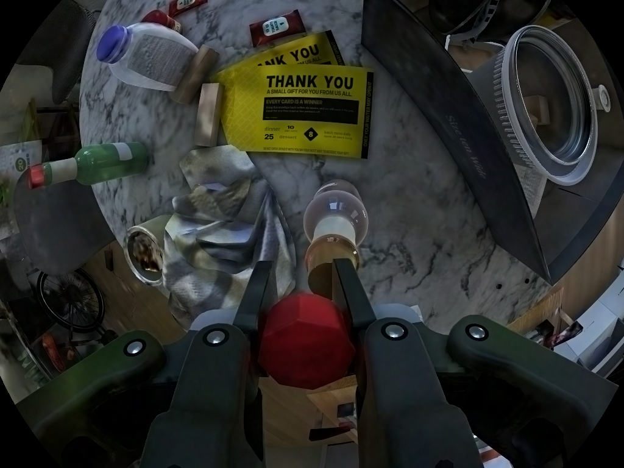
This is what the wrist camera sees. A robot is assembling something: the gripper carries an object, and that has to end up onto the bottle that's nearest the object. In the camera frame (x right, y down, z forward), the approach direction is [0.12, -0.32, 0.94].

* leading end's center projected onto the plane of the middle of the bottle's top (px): (316, 279)
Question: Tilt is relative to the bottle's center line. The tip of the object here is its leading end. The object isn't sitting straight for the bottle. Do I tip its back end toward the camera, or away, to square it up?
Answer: Away
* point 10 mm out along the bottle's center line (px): (328, 296)
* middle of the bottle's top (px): (330, 282)
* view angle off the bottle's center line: 31 degrees
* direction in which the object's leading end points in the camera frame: [-0.03, -0.19, 0.98]
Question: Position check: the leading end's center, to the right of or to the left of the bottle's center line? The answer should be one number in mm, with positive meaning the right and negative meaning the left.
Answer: -5.7
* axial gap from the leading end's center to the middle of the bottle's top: 29.8 mm
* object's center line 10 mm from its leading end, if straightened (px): (300, 352)
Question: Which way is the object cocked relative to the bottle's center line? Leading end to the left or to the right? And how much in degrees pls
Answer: left, 8 degrees
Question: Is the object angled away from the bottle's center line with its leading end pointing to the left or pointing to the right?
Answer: left
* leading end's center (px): (305, 328)
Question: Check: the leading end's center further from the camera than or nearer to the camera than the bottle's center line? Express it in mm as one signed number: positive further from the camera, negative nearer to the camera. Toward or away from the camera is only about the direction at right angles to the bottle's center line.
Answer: -0.6
